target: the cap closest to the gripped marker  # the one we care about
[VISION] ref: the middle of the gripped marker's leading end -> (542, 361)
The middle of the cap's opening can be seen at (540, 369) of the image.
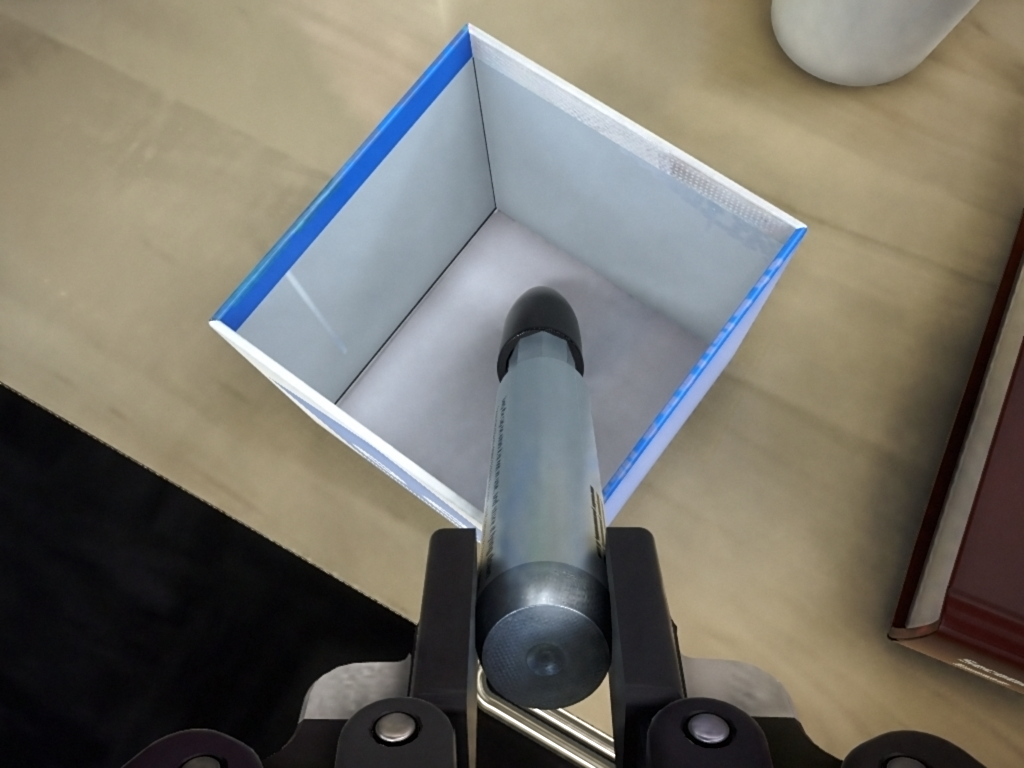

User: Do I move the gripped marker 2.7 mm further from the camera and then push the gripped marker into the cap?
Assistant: Yes. It's already straight, so go ahead.
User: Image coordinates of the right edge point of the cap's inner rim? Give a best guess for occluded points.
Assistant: (575, 370)
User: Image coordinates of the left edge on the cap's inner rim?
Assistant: (505, 368)
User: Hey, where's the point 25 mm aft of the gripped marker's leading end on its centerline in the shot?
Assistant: (541, 400)
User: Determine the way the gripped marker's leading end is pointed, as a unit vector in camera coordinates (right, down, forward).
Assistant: [0.03, -0.37, 0.93]
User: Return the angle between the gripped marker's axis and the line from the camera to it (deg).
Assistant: 20
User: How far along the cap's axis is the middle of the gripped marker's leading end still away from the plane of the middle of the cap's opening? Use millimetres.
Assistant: 1.6 mm
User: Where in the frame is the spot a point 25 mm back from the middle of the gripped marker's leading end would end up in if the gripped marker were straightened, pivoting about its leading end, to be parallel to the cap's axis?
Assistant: (540, 401)
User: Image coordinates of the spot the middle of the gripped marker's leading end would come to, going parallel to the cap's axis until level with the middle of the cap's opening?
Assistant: (542, 359)
